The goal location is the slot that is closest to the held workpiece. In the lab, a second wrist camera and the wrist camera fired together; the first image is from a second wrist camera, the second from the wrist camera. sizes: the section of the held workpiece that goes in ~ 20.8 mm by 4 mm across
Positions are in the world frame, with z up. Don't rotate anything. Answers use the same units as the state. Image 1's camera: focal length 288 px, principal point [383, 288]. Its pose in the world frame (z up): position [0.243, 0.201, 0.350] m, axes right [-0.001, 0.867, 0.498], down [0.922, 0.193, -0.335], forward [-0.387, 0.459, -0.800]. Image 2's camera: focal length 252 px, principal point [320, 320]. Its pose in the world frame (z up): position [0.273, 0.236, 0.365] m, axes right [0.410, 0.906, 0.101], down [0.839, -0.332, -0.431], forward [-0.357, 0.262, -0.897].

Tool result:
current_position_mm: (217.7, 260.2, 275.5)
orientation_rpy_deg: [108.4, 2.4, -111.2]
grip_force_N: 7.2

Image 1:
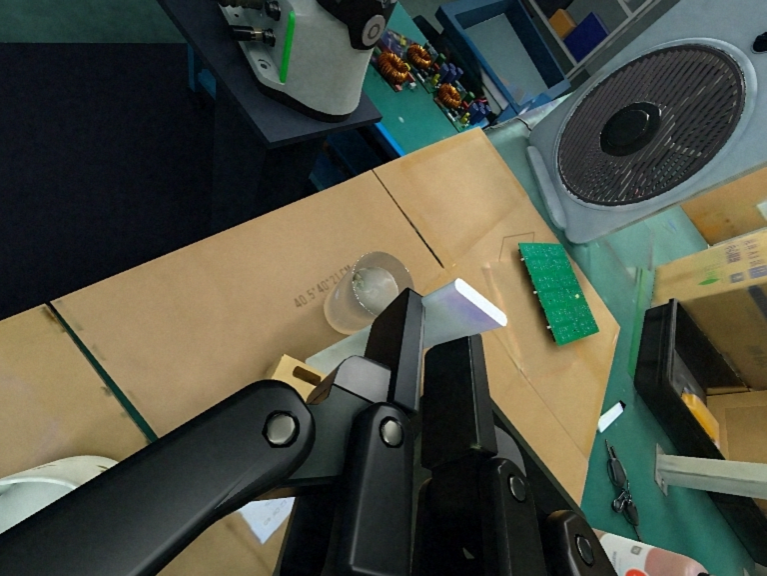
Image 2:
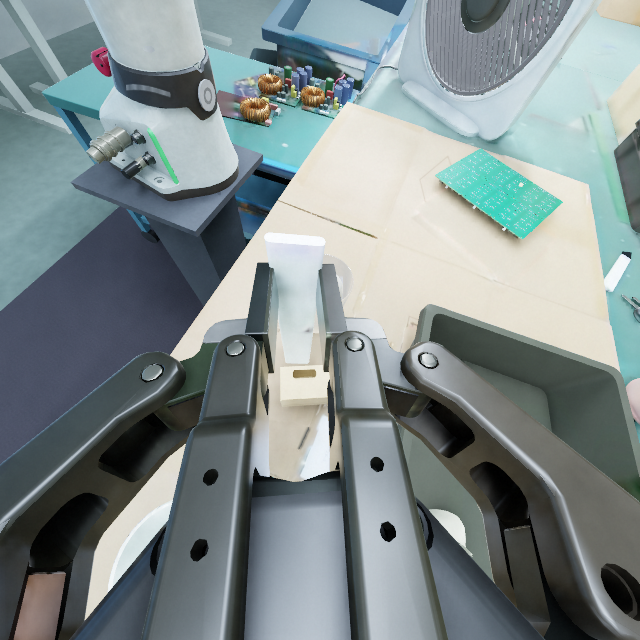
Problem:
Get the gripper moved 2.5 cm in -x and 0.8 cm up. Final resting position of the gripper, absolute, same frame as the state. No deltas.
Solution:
(192.7, 260.2, 283.5)

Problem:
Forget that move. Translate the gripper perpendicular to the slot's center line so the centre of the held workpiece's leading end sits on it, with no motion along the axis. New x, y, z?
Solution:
(217.7, 270.2, 275.5)

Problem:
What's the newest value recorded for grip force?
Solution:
7.2 N
